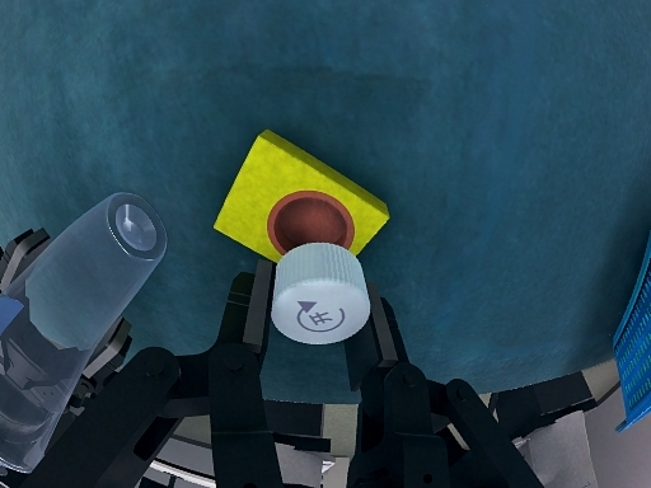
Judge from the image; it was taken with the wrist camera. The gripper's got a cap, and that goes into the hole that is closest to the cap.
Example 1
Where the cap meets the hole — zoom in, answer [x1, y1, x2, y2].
[180, 150, 380, 350]
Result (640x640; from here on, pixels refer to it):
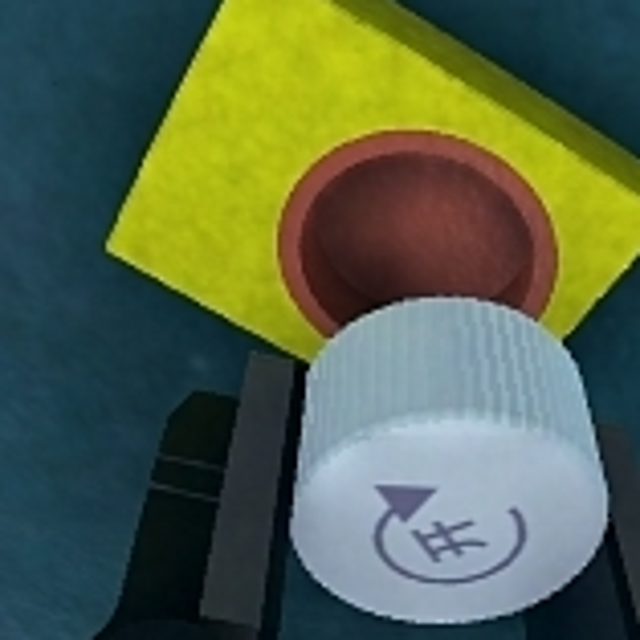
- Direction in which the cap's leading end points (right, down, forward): [-0.06, -0.57, 0.82]
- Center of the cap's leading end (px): (441, 411)
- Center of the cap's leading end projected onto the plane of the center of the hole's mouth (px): (460, 273)
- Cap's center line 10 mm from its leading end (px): (446, 475)
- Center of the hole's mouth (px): (415, 261)
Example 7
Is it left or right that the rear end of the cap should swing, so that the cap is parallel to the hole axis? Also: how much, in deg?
Left, 7.6°
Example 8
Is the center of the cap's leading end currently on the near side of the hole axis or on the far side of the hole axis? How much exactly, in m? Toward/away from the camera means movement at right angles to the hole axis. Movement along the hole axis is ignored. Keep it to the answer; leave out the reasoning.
Far side, 0.001 m
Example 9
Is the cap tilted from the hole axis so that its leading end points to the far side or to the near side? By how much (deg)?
Near side, 0.3°
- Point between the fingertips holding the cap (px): (420, 482)
